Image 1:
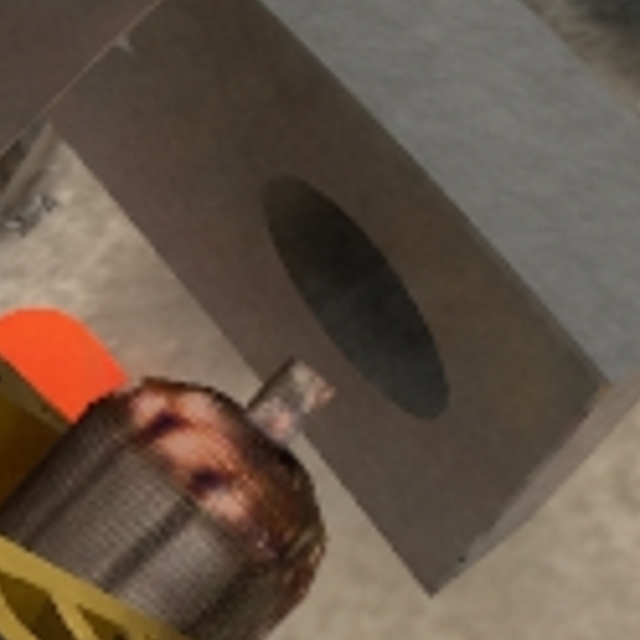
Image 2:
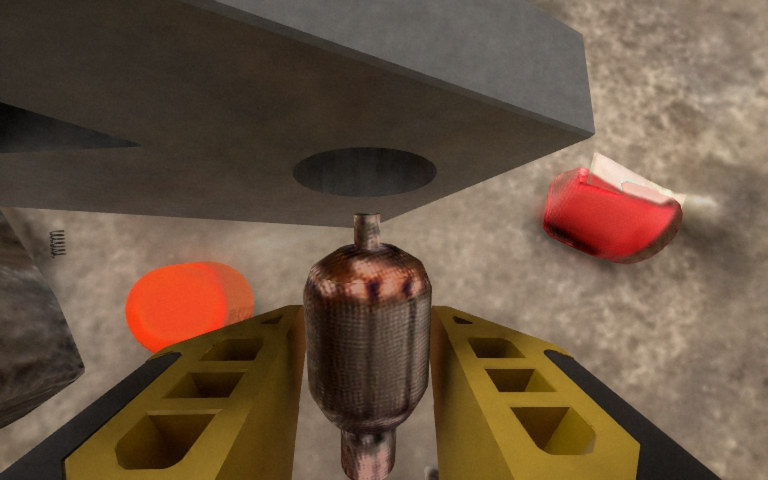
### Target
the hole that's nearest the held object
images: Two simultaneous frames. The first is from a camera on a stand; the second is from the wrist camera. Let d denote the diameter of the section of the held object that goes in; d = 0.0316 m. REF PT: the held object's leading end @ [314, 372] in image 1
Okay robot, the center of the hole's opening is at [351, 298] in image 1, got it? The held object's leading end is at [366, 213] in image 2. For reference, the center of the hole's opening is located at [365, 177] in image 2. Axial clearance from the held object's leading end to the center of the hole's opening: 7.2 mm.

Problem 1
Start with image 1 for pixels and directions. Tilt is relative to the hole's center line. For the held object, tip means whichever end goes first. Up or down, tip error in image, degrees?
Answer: Up 12°
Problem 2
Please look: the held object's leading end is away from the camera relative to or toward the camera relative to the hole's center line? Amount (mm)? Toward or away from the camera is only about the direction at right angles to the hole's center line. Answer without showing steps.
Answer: away, 5.1 mm
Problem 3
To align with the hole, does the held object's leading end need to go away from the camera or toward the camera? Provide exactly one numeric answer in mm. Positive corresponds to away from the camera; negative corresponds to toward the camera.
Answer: -5.1
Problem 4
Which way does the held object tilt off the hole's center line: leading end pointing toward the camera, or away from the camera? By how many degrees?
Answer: toward, 16 degrees
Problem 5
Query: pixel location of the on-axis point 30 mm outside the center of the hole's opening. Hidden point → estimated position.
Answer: [137, 449]
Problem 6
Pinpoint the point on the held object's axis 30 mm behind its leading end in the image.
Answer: [143, 555]
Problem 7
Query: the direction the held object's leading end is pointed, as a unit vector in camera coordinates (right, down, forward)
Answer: [0.66, -0.73, -0.19]
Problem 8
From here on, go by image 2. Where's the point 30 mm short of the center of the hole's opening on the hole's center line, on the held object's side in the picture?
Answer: [368, 304]
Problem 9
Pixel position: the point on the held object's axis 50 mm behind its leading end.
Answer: [367, 382]
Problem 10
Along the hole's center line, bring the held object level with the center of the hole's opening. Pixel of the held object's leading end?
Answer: [366, 186]
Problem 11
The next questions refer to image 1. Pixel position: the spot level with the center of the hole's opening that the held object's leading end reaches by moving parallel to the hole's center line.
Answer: [362, 337]
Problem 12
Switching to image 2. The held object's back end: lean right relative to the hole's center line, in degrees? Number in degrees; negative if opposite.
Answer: -1
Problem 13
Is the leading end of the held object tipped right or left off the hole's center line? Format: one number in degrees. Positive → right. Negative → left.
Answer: 1
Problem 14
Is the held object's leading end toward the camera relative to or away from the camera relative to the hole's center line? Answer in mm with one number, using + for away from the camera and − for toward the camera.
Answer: 6.7
